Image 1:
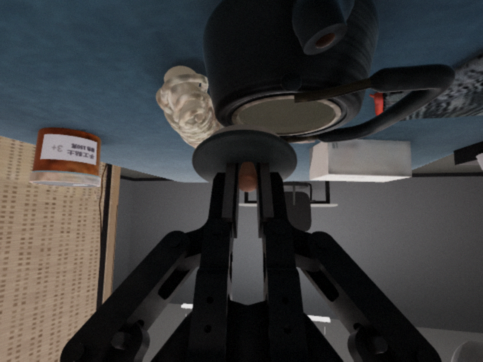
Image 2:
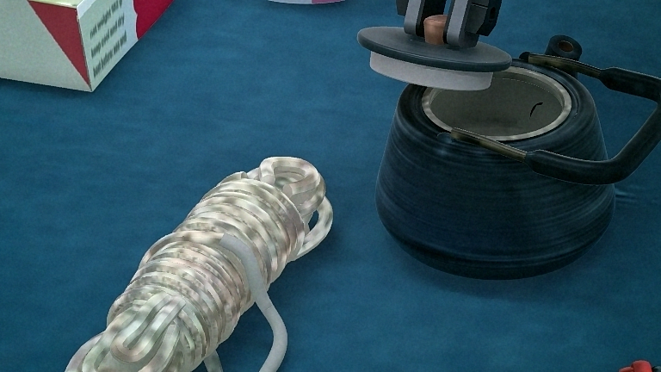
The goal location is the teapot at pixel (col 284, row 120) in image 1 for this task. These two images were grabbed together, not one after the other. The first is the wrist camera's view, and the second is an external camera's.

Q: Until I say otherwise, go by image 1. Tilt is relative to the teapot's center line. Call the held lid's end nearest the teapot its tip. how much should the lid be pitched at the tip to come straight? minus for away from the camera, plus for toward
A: +21°

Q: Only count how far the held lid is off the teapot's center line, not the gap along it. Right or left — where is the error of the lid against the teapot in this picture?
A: Left

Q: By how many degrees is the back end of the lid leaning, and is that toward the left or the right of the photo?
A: 2°, toward the right.

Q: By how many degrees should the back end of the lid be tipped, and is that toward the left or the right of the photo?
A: 2°, toward the left.

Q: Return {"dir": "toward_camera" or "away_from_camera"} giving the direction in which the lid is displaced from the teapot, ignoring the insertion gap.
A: {"dir": "away_from_camera"}

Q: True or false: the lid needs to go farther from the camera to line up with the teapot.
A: False
